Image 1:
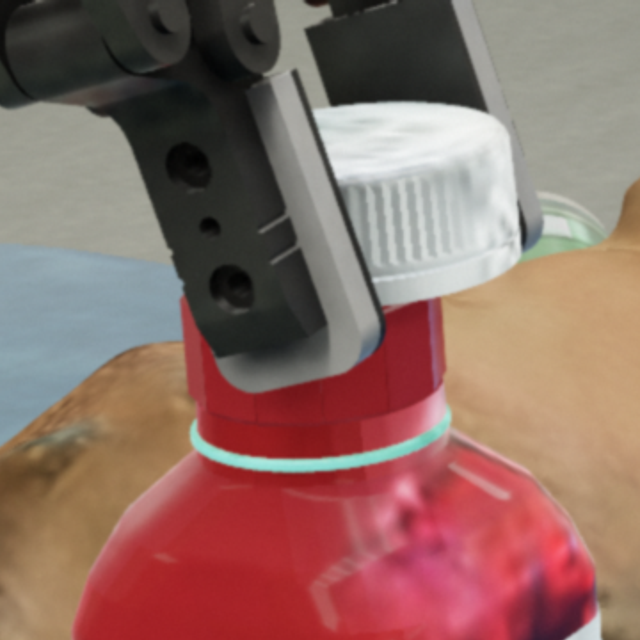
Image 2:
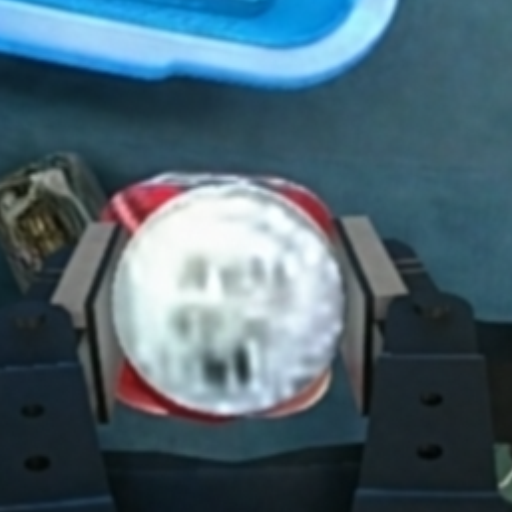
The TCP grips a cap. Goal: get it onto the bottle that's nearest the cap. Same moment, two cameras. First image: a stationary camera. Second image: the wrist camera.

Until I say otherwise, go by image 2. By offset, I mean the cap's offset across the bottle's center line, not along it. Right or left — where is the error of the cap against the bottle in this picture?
Right
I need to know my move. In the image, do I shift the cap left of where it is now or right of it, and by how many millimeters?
Left of it, 4 mm
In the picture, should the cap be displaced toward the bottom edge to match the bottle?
Yes
